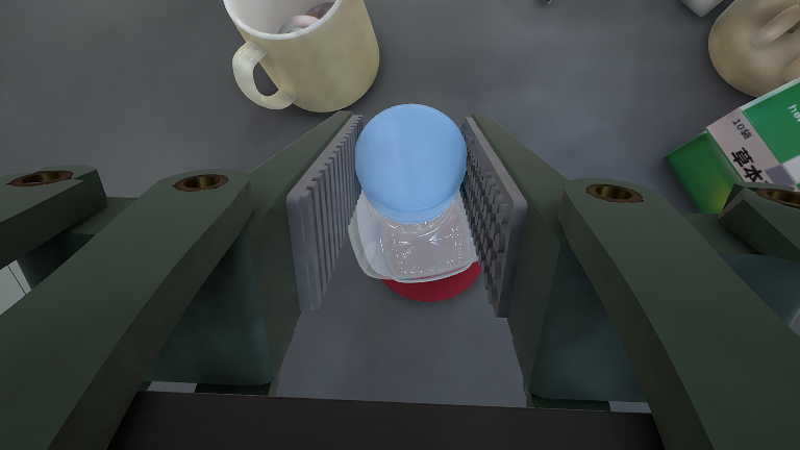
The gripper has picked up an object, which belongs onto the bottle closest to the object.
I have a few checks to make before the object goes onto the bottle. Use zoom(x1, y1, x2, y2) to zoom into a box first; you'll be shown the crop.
zoom(310, 100, 520, 310)
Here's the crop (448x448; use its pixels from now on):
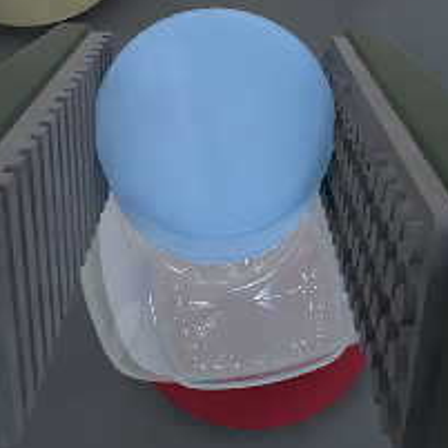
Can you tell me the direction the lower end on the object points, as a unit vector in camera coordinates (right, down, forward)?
[0.03, 0.16, 0.99]
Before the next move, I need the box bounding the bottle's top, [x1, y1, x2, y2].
[116, 99, 320, 297]
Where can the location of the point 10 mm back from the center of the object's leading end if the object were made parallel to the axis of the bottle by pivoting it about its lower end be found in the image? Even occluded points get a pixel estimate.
[209, 140]
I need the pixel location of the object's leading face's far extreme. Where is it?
[188, 64]
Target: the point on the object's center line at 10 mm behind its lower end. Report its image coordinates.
[214, 140]
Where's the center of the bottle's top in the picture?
[217, 196]
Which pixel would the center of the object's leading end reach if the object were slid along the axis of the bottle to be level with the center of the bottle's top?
[220, 185]
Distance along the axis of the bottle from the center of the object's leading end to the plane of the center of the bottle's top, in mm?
Unclear when looking along the axis: probably 9 to 23 mm. A look from the side would settle it.
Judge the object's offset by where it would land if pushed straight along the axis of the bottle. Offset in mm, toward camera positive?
-2 mm
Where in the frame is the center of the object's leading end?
[214, 161]
